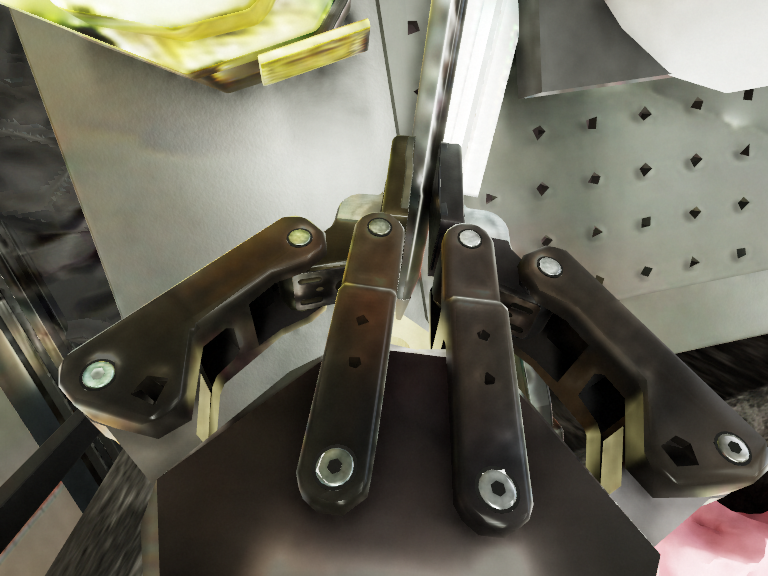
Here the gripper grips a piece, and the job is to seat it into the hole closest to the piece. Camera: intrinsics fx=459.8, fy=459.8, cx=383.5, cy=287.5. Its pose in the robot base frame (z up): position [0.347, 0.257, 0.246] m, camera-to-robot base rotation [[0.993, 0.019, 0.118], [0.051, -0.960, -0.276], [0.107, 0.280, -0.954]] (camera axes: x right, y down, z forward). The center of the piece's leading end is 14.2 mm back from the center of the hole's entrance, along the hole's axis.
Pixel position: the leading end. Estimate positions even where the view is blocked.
(398, 318)

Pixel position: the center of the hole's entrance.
(392, 348)

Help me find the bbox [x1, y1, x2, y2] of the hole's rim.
[374, 336, 410, 362]

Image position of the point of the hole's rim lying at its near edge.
(390, 362)

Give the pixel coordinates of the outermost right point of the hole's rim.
(410, 351)

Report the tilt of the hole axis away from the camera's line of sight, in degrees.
44

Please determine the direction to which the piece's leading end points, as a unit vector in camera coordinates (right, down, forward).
[-0.12, 0.88, 0.46]

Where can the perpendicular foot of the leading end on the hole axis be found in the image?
(396, 322)

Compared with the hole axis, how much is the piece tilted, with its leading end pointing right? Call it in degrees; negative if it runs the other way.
-1

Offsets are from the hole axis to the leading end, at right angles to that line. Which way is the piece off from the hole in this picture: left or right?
right

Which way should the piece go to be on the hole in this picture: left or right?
left

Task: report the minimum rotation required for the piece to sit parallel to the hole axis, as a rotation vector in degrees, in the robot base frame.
[11, -1, 3]

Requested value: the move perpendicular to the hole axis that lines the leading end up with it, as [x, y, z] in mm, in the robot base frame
[-1.0, -0.8, 1.9]

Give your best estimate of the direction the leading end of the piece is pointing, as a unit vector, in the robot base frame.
[-0.05, -0.98, -0.20]

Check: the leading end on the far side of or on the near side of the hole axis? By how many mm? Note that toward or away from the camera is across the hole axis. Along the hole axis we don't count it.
2 mm to the far side

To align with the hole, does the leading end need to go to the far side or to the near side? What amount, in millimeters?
2 mm to the near side

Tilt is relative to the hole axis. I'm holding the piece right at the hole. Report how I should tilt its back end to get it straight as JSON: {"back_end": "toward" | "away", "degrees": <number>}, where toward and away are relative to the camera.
{"back_end": "toward", "degrees": 11}
